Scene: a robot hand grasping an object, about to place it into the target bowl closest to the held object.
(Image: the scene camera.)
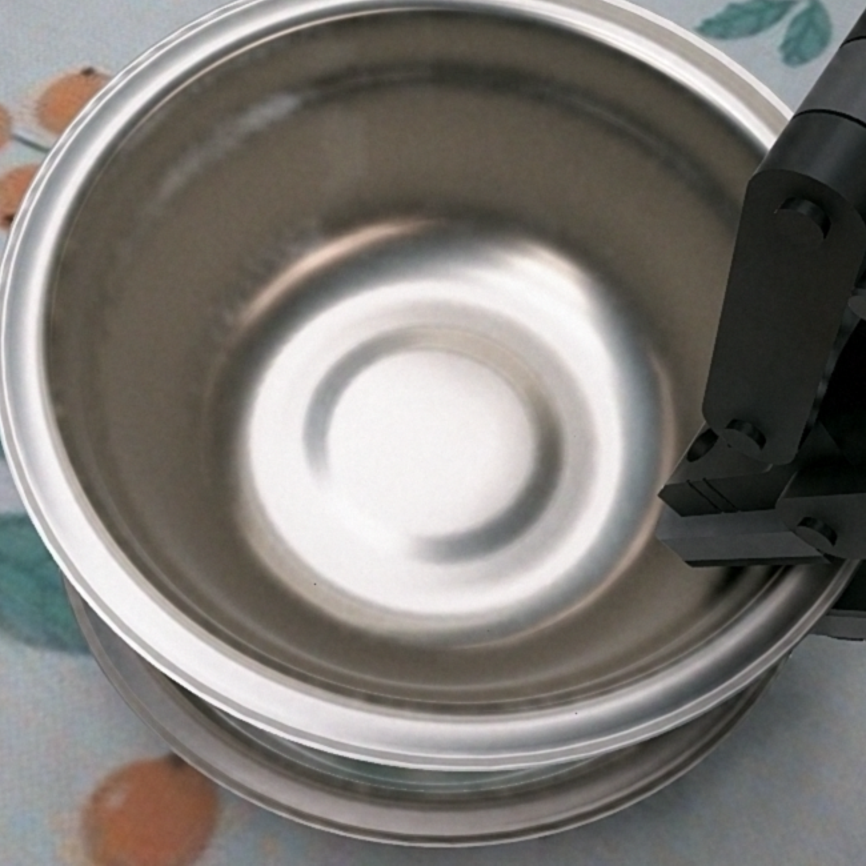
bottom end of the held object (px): [433, 441]
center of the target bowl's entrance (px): [437, 465]
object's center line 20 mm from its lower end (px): [442, 388]
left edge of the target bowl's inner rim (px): [96, 446]
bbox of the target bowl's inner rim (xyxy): [96, 198, 780, 801]
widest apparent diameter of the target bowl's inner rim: 689 px
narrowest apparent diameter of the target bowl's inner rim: 599 px
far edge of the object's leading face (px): [444, 262]
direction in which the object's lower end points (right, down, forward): [-0.05, 0.47, 0.88]
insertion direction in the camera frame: [0.00, 0.56, 0.83]
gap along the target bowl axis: 8.0 mm
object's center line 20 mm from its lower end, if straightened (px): [436, 376]
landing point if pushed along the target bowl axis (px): [432, 465]
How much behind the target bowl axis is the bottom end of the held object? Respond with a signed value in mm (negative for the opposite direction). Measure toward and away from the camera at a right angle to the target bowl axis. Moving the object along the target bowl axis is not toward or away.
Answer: -0.1
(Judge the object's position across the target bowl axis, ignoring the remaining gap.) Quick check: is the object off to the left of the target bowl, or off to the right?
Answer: It's off to the left.
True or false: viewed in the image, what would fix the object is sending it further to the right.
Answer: True
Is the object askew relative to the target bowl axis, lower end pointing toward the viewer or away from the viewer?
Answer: away
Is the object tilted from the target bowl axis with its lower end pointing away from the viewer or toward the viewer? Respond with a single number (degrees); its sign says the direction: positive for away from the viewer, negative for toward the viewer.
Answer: 5.8
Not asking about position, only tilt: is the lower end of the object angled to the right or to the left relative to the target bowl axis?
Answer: left
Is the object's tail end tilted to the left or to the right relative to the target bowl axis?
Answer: right
